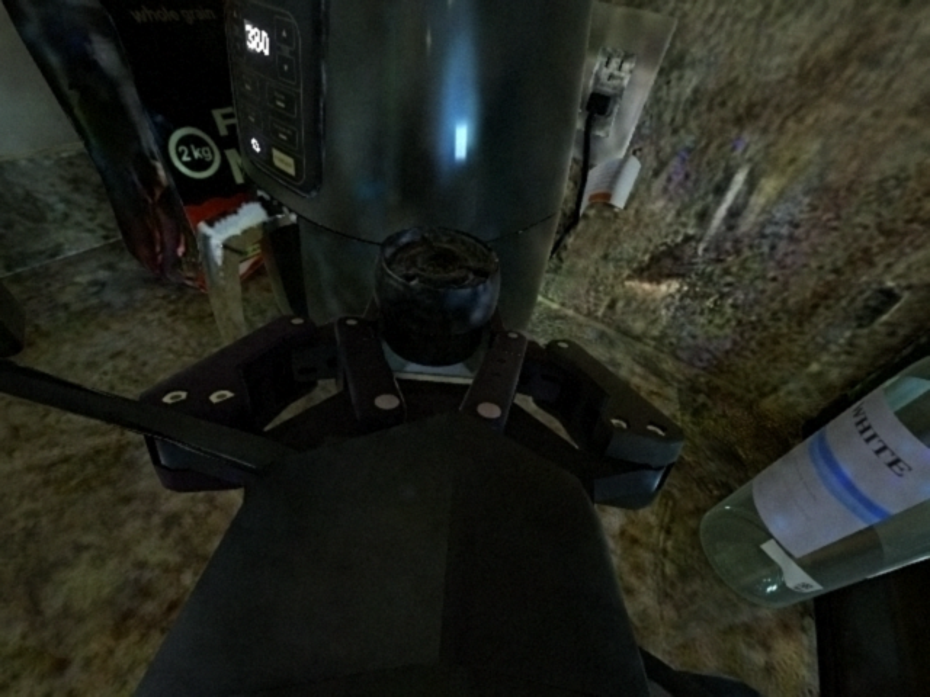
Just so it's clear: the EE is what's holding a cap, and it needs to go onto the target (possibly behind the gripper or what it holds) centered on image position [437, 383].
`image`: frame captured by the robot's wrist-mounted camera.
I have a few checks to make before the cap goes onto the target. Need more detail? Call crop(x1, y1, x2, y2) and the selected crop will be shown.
crop(320, 210, 550, 440)
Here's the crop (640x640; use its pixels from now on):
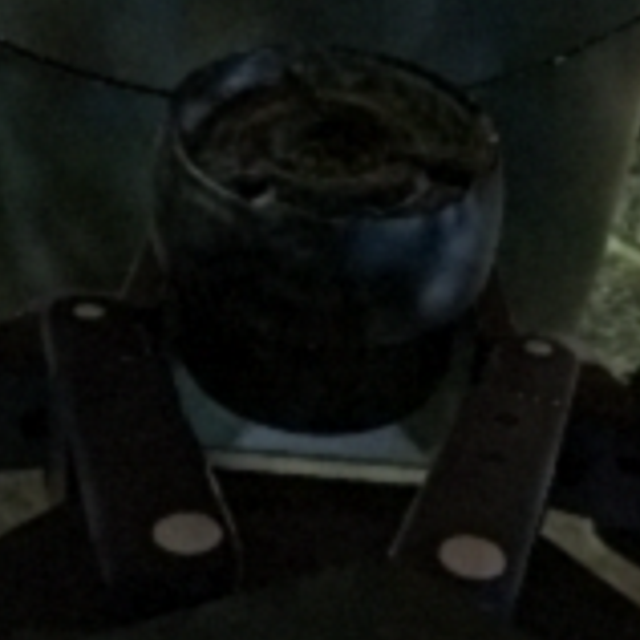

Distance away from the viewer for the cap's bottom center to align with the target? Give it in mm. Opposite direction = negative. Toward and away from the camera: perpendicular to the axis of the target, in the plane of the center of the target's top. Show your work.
Bottom at (315, 340), target at (328, 481)
Gap along the axis ≈ 29.9 mm
Pushed straight on, it lands at (302, 456)
Its miss has a component of 22.1 px away from the viewer
Scale that way ≈ 4.02 px/mm
Offset = 22.1 / 4.02 = 5.5 mm
So: -5.5

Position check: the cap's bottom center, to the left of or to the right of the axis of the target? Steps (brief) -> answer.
Bottom at (315, 340), target at (328, 481)
Gap along the axis ≈ 29.9 mm
Pushed straight on, it lands at (302, 456)
Its miss has a component of 29.5 px to the left
Scale that way ≈ 5.31 px/mm
Offset = 29.5 / 5.31 = 5.6 mm
So: left
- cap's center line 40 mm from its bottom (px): (336, 137)
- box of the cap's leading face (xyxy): [177, 256, 450, 440]
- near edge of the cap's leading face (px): (301, 439)
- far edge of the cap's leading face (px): (328, 257)
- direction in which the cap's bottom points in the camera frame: [-0.13, 0.71, 0.69]
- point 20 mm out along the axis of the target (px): (339, 407)
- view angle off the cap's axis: 48°
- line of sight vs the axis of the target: 40°
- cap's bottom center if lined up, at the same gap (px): (345, 366)
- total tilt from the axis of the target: 1°
